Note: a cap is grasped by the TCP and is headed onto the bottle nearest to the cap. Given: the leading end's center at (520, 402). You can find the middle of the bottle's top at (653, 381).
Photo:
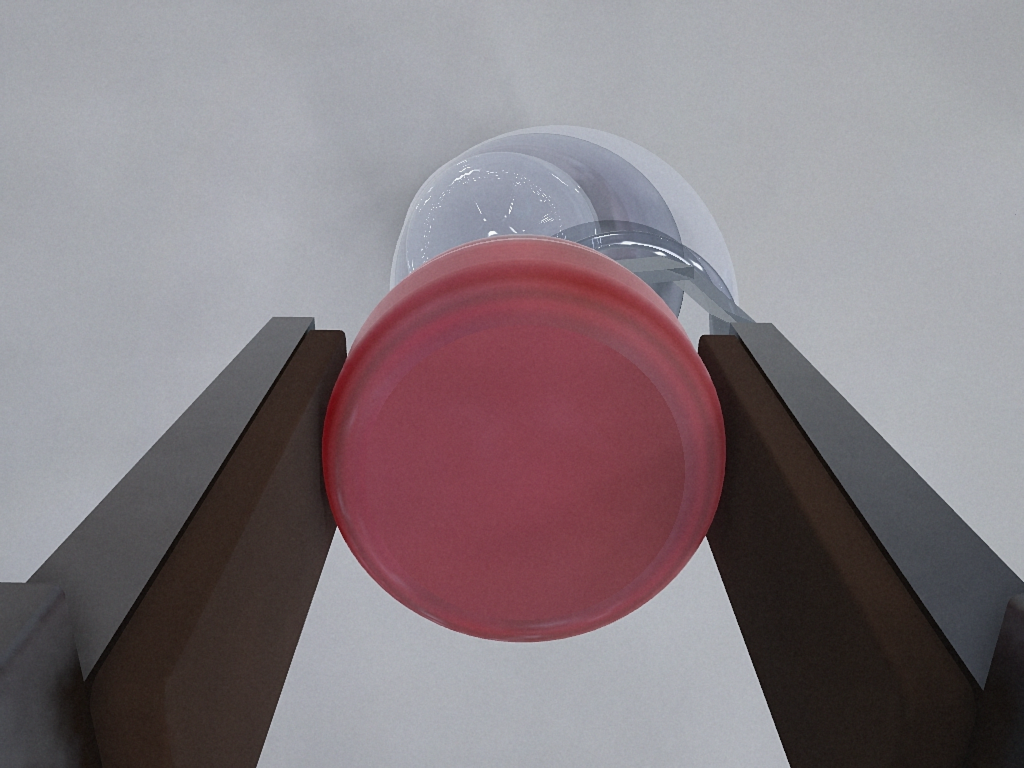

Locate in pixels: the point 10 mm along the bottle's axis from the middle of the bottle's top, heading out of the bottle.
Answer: (677, 402)
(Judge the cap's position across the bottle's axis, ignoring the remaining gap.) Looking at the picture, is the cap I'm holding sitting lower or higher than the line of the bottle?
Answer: higher
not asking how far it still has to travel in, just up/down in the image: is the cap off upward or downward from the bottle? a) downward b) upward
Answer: b
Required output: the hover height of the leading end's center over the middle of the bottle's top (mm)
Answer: 16.2 mm
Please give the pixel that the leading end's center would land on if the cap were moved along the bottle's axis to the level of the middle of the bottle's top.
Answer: (505, 367)
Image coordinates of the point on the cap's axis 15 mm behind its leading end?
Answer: (523, 464)
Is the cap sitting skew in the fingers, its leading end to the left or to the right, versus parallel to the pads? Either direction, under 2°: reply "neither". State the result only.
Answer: neither
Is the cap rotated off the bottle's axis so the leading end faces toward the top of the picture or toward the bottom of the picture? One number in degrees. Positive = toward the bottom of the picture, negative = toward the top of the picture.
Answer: -4.9
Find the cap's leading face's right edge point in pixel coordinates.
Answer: (688, 403)
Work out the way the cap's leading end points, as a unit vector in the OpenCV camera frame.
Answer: [0.00, -0.30, 0.95]
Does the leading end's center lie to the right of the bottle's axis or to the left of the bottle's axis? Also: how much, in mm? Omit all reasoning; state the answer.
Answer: left, 17.0 mm
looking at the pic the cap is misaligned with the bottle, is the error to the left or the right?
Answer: to the left
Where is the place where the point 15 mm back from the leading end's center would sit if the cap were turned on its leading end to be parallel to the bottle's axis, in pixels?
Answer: (541, 448)
